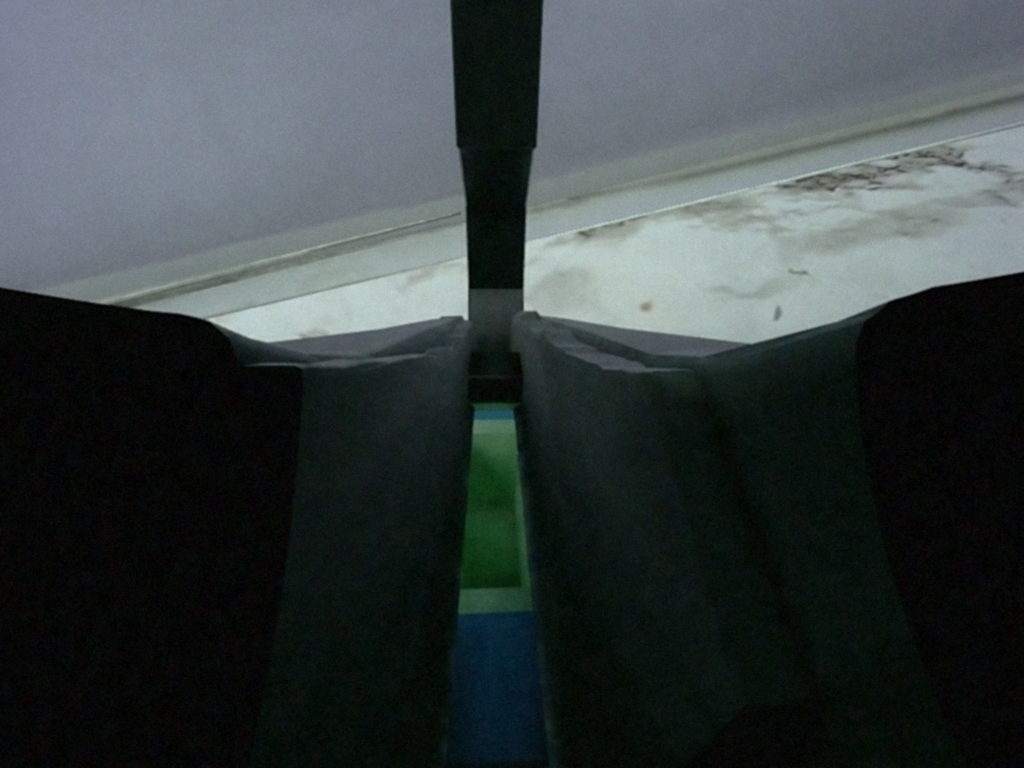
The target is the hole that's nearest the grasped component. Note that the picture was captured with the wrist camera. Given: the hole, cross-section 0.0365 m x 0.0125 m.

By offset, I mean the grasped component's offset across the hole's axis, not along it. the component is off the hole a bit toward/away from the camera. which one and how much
away, 8.8 mm
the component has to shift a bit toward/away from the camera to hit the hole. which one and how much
toward, 8.8 mm
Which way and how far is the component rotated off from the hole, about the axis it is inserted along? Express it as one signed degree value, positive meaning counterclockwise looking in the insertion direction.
-2°
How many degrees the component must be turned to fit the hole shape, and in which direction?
2° counterclockwise
